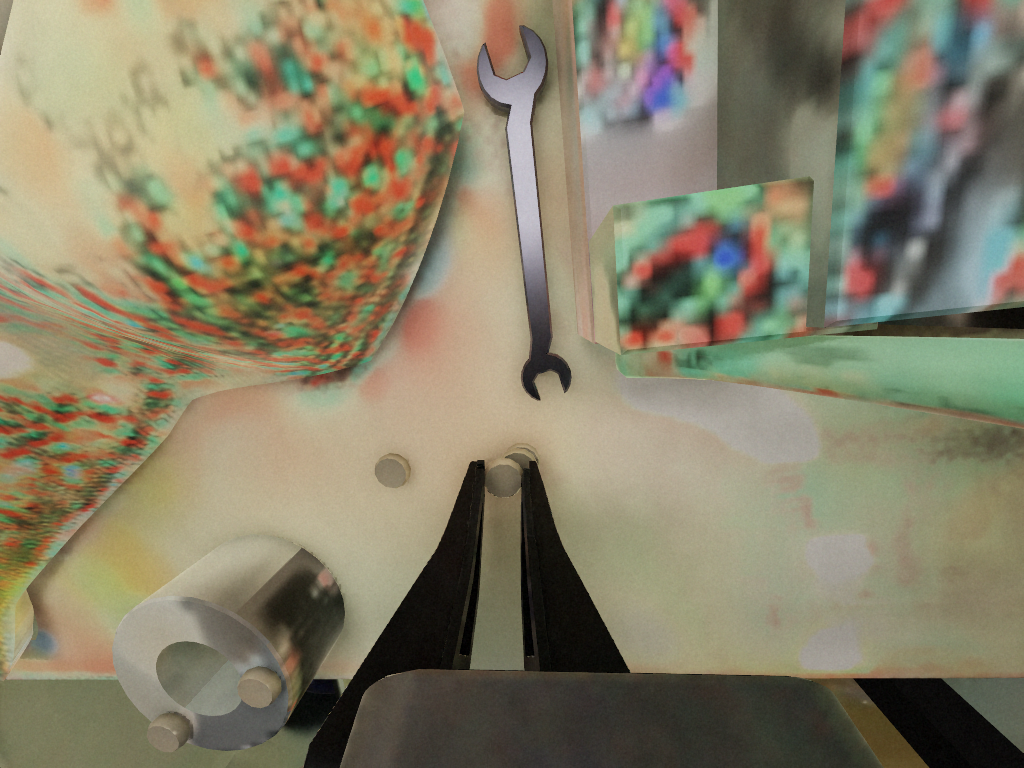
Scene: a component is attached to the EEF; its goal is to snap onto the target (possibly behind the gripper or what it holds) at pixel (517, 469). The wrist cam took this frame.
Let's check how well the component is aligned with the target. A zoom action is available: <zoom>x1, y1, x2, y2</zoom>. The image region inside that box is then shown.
<zoom>450, 420, 560, 530</zoom>
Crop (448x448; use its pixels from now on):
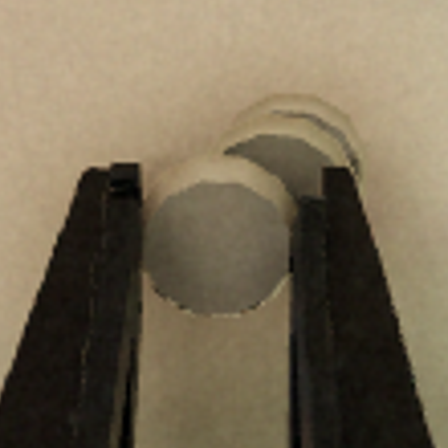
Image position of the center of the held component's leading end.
(217,226)
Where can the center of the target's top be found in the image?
(275,201)
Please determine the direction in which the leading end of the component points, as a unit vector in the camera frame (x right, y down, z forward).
[-0.01, -0.22, 0.98]
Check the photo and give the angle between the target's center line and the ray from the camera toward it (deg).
26.4
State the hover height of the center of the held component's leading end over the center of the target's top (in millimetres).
3.0
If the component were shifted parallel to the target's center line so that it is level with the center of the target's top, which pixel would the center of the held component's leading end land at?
(221,212)
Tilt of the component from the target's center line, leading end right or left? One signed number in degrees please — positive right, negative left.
-5.3
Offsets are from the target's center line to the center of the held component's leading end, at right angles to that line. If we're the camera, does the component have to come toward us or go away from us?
toward us
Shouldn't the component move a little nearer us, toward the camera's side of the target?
Yes
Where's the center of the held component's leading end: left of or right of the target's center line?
left
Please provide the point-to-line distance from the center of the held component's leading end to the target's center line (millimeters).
5.6
